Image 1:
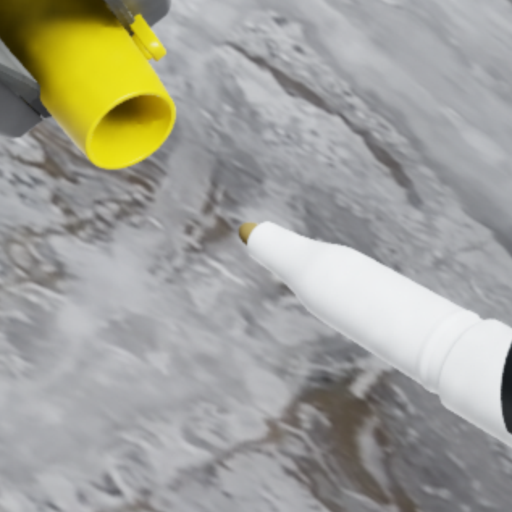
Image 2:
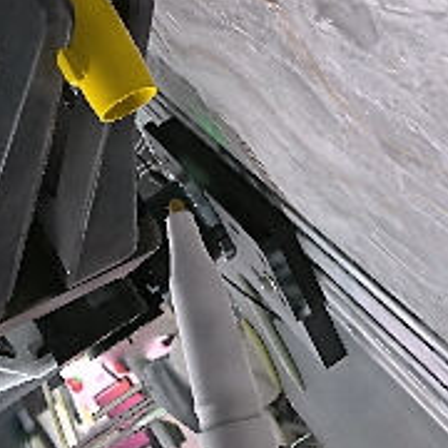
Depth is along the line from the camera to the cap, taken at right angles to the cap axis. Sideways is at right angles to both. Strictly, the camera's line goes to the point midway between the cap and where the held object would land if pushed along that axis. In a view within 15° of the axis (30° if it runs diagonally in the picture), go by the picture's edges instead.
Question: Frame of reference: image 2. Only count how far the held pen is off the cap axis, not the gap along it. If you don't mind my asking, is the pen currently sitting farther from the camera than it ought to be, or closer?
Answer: closer

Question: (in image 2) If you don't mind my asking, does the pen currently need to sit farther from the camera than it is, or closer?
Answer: farther

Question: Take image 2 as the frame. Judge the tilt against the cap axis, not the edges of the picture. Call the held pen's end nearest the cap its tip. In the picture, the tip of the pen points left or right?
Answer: right

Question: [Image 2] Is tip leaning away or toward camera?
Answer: away

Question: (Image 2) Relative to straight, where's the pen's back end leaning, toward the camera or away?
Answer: It's leaning toward the camera.

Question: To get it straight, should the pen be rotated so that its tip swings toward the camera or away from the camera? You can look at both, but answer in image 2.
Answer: Toward the camera

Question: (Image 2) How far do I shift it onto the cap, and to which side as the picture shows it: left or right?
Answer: 1.3 mm to the right

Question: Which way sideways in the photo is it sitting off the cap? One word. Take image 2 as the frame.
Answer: left

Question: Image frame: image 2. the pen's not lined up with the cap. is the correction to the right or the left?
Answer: to the right
